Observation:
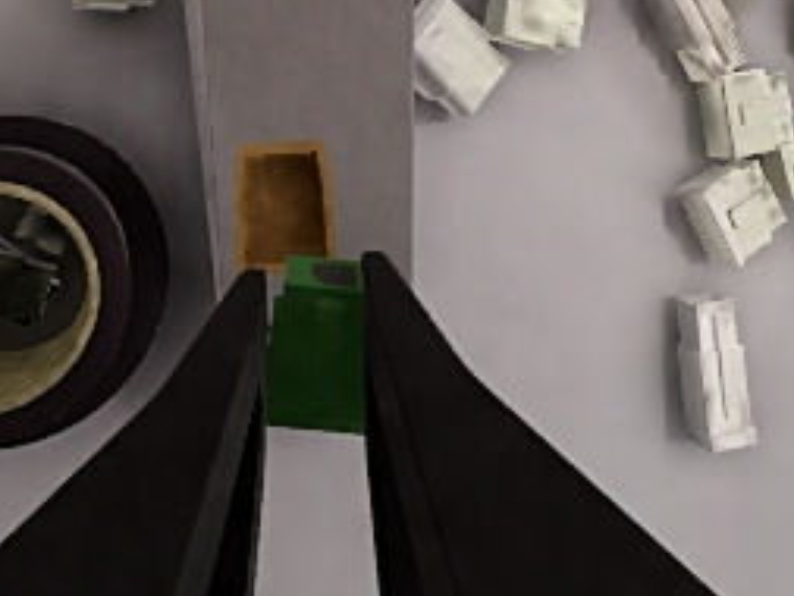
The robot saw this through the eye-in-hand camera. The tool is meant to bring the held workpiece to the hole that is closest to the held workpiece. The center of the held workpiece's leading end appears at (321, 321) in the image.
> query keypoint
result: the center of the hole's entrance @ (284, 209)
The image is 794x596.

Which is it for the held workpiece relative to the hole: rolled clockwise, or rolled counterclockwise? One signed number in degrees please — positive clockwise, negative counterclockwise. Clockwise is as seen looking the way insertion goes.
9

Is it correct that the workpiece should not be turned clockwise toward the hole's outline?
Yes

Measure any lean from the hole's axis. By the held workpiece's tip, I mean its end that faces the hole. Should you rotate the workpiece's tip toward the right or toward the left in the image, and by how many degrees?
Toward the left, 5°

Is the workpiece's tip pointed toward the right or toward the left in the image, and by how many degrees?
Toward the right, 5°
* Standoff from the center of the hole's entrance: 35.9 mm
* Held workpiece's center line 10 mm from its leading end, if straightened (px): (329, 366)
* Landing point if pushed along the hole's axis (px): (301, 208)

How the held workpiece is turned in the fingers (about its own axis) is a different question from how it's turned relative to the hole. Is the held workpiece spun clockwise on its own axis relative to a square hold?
Yes

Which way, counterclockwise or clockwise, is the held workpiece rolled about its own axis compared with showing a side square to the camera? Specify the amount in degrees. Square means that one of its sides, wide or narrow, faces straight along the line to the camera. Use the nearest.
Clockwise, 8°
